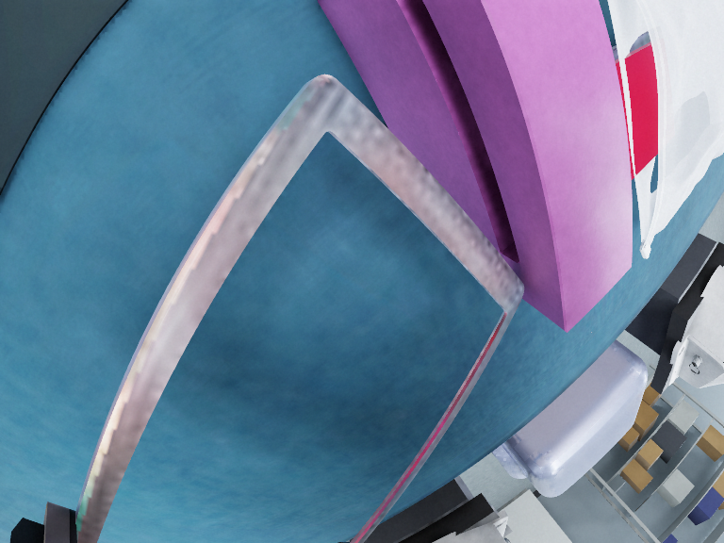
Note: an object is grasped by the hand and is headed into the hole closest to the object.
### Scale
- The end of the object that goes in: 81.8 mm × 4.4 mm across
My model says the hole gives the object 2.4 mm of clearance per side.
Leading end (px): [455, 205]
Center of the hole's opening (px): [464, 121]
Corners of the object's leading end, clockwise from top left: [316, 74], [327, 68], [527, 287], [516, 284]
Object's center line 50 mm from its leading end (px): [338, 406]
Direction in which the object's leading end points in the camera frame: [0.51, -0.86, 0.10]
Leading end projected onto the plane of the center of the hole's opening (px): [497, 176]
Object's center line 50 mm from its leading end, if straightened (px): [266, 338]
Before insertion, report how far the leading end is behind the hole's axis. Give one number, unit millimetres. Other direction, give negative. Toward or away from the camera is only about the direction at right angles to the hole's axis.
2
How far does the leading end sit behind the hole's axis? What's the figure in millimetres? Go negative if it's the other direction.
2
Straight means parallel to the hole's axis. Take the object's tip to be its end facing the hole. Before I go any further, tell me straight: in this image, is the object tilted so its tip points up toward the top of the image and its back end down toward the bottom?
Yes
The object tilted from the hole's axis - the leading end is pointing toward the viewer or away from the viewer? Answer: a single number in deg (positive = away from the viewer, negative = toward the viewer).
5.8
